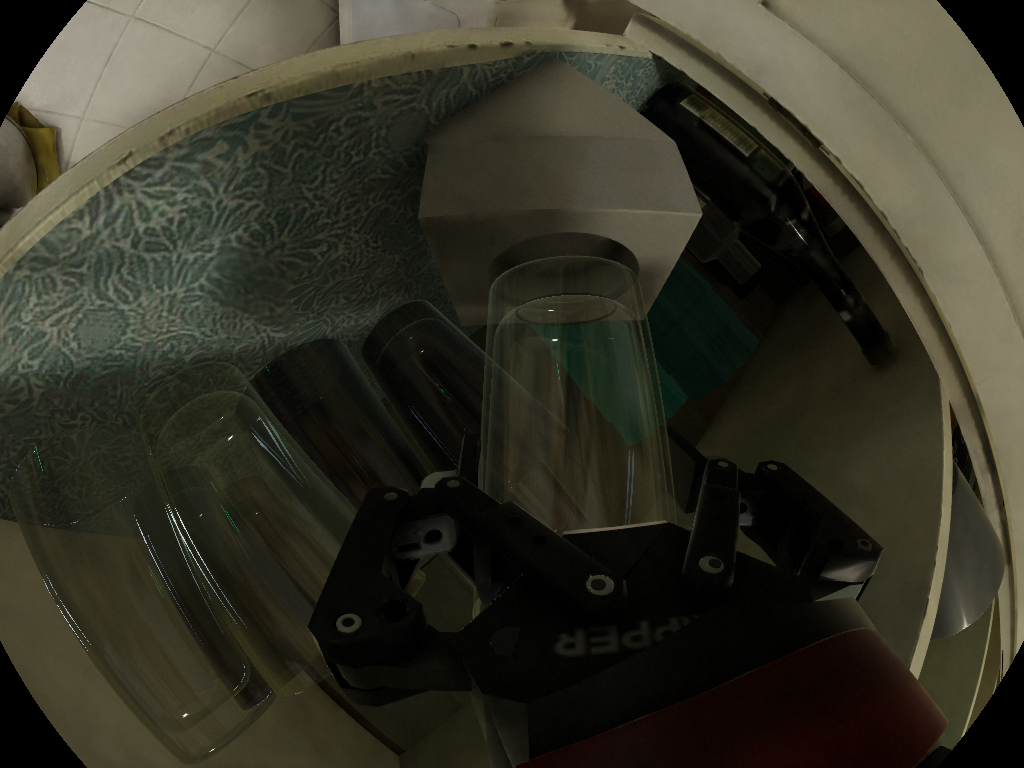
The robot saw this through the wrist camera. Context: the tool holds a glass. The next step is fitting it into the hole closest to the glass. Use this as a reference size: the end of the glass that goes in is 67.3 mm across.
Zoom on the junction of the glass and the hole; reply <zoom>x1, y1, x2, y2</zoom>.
<zoom>310, 100, 740, 530</zoom>
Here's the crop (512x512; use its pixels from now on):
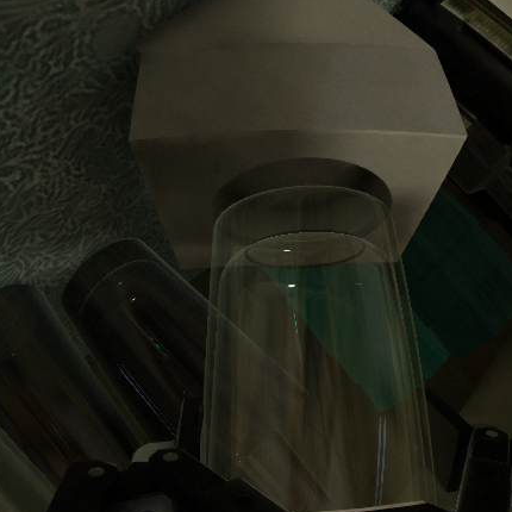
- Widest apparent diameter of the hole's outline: 183 px
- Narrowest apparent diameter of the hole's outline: 94 px
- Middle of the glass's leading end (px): (302, 218)
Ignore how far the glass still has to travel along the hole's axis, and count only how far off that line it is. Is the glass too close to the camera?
Yes.
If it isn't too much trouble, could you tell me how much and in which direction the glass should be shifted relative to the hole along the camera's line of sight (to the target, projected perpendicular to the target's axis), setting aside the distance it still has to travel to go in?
4.9 mm away from the camera
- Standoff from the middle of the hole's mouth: 5.3 mm
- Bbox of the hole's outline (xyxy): [209, 157, 392, 253]
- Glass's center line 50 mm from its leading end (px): (311, 358)
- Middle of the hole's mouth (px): (301, 213)
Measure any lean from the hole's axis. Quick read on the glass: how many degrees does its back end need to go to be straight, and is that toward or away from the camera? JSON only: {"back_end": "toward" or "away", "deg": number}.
{"back_end": "toward", "deg": 9}
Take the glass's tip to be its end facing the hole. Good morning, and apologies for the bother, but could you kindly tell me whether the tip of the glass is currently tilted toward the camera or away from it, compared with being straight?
Toward
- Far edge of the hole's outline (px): (305, 252)
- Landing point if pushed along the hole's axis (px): (301, 206)
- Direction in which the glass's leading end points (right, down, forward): [-0.04, -0.99, 0.12]
